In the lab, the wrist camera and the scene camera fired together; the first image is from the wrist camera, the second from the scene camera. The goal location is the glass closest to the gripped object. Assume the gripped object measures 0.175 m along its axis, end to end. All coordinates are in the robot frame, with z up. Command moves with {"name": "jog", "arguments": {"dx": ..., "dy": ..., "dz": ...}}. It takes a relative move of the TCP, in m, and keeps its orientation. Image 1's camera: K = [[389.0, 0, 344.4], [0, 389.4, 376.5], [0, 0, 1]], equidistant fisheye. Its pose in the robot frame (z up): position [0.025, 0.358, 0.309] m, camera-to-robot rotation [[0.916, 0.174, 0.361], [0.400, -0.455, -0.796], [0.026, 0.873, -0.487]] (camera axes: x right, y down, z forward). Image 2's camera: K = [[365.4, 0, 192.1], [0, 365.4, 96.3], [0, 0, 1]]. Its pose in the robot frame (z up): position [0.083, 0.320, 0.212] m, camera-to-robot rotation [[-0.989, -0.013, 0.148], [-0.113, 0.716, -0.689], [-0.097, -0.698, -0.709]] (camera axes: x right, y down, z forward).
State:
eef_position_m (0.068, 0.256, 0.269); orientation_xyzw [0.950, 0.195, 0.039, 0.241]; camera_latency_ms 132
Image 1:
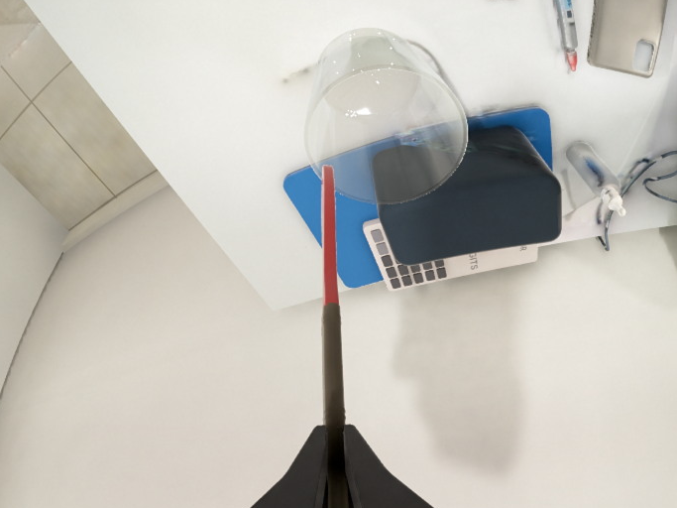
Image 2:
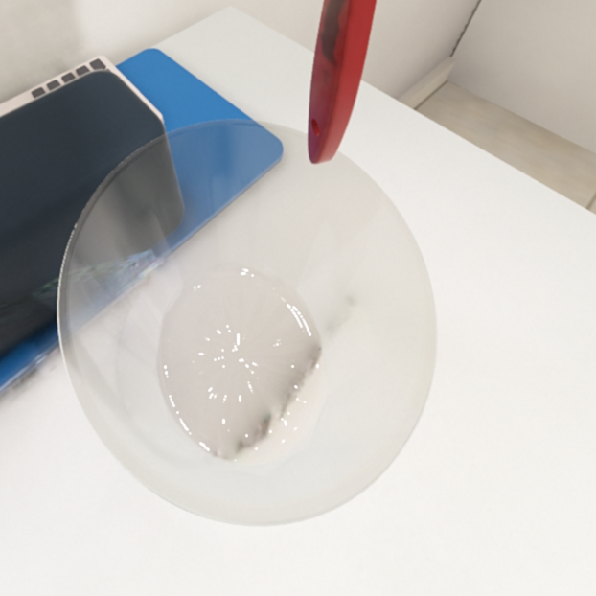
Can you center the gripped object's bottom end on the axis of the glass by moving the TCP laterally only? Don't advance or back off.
{"name": "jog", "arguments": {"dx": 0.022, "dy": 0.026, "dz": 0.000}}
